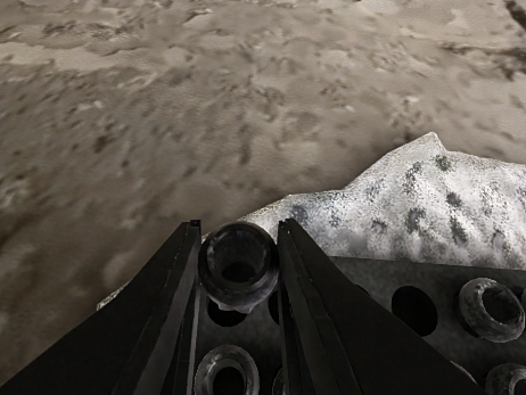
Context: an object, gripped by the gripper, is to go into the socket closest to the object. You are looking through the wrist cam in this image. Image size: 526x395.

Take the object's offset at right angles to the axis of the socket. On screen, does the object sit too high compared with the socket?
No

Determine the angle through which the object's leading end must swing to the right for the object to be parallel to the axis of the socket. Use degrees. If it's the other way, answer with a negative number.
0

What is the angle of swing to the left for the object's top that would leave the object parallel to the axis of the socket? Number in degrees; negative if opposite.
0
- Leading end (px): x=238, y=285
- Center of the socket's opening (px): x=228, y=301
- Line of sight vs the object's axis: 14°

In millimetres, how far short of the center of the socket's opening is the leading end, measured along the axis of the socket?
Unclear from nearly end-on: probably 27 to 44 mm. A look from the side would settle it.
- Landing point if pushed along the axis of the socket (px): x=237, y=312
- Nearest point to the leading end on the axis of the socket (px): x=226, y=270
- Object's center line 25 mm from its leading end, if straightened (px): x=238, y=257
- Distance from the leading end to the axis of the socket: 5.8 mm
